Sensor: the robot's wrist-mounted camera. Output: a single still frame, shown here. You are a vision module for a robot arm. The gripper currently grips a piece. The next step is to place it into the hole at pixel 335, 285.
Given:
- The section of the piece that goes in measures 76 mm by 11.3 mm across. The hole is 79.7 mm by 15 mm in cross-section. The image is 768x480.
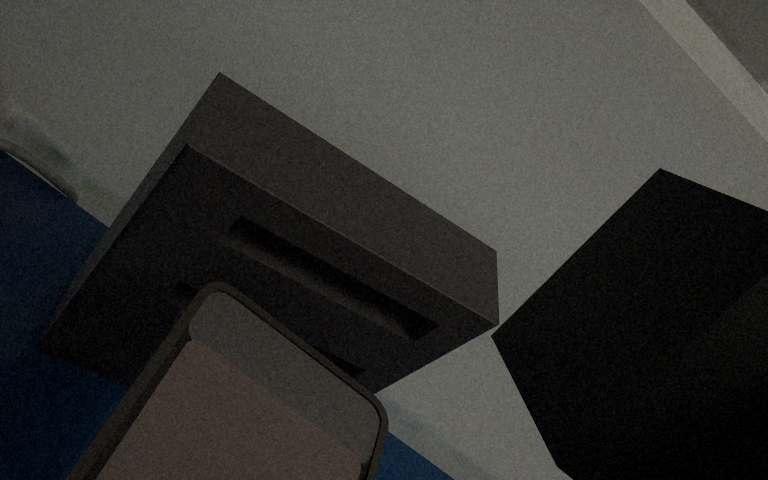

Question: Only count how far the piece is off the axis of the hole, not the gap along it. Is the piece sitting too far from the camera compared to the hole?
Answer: Yes
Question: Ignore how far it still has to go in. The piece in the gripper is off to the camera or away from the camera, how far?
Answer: Away from the camera, 15.3 mm.
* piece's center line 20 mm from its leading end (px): (276, 396)
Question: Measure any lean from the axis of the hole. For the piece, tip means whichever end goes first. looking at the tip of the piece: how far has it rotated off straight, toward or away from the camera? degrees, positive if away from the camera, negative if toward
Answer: +11.5°
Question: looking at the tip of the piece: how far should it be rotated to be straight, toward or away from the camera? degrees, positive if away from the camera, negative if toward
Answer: -11.5°
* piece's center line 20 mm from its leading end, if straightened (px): (286, 406)
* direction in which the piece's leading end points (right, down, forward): [0.21, -0.56, 0.81]
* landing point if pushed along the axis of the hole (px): (306, 307)
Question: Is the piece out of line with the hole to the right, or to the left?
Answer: left
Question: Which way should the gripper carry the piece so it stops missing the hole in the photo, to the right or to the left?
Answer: It should carry it to the right.
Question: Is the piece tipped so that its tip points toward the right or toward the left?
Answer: Its tip points toward the right.
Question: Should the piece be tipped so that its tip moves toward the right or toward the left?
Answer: Its tip should move toward the left.
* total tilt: 14.9°
